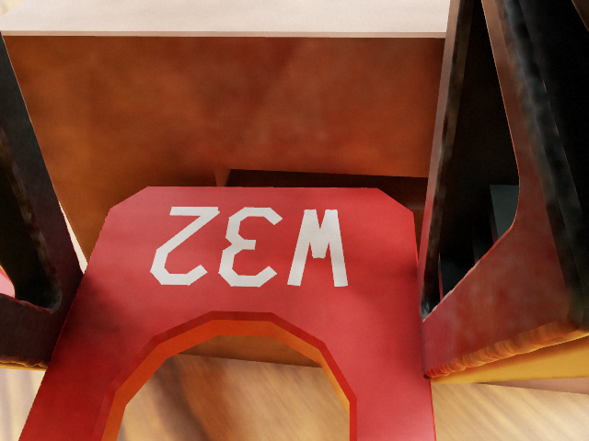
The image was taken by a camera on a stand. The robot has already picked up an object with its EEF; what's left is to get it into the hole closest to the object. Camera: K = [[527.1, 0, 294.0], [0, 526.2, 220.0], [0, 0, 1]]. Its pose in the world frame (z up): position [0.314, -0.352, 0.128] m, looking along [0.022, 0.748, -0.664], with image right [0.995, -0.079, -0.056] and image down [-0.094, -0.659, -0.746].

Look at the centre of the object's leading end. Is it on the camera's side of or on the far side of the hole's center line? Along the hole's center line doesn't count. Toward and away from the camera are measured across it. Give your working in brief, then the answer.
Leading end at [262, 198], hole at [358, 190]
Gap along the axis ≈ 3.6 mm
Pushed straight in, it lands at [266, 187]
Its miss has a component of 14.6 px away from the camera
Scale that way ≈ 3.95 px/mm
Offset = 14.6 / 3.95 = 3.7 mm
Final answer: Far side
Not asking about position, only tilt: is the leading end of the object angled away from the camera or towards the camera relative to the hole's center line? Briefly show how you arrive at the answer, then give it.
If it were straight, the object would be seen about 41° from end-on
It's seen about 48° from end-on
Its back end leans 48 - 41 = 7° away from the camera, so its leading end points towards the camera
Final answer: Towards
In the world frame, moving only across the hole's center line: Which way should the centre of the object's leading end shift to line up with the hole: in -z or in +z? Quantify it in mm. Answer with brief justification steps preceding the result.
Move right ≈ 17.9 mm, along [0.96, -0.22, -0.19]
Move away from the camera ≈ -3.7 mm, along [-0.18, 0.04, -0.98]
z: 17.9 × -0.19 + -3.7 × -0.98 = 0.2 mm
Final answer: +z, 0.2 mm
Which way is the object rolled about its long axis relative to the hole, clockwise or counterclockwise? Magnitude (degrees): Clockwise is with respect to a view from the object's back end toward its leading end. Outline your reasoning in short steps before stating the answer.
Across its leading end, its midline runs from [145, 197] to [384, 199]
Matched to the hole, that would run from [145, 198] to [384, 198]
So it's rolled about 1° clockwise
Final answer: Clockwise, 1°
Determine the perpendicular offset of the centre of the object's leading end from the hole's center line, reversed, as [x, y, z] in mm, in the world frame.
[17.8, -4.2, 0.2]
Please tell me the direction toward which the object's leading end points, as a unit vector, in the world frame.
[0.15, 0.98, 0.14]
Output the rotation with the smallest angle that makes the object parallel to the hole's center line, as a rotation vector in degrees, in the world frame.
[-8, 2, -4]
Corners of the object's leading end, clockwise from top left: [140, 185], [386, 187], [383, 211], [149, 209]
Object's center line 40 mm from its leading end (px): [233, 400]
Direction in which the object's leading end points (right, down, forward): [0.07, -0.76, 0.64]
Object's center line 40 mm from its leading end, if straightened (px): [206, 380]
